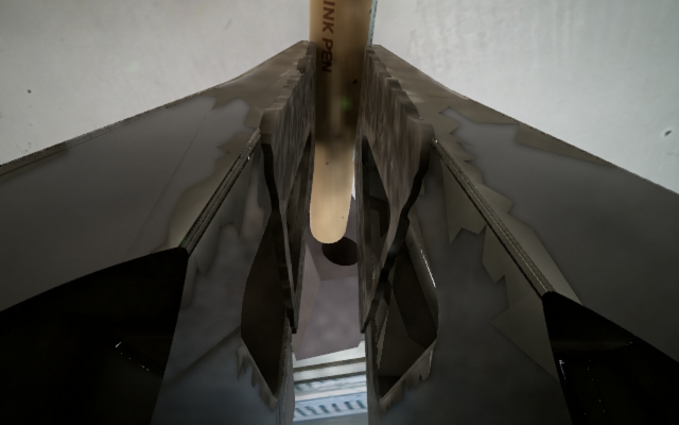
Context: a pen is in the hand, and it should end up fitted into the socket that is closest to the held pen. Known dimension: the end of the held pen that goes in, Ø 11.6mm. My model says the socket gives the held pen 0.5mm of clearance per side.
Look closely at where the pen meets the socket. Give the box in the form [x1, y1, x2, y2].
[230, 70, 450, 290]
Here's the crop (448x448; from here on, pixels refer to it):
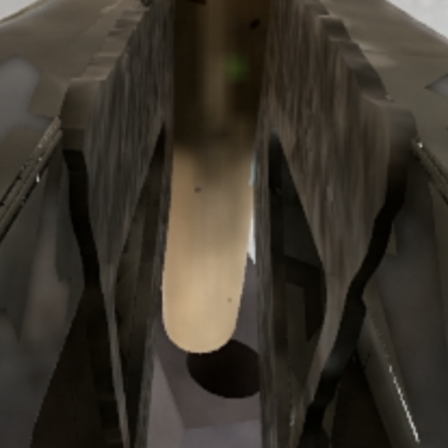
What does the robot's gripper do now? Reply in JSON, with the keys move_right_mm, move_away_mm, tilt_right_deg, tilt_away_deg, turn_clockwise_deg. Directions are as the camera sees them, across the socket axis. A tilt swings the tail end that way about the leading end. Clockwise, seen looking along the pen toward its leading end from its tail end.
{"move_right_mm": 5.3, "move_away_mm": 0.4, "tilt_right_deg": 8, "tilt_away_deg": 7, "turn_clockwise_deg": 0}
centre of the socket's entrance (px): (227, 366)
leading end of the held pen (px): (198, 338)
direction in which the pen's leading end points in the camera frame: [-0.07, 0.71, 0.71]
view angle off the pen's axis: 41 degrees
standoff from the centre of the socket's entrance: 4.3 mm
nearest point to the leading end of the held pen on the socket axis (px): (233, 346)
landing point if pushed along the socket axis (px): (192, 358)
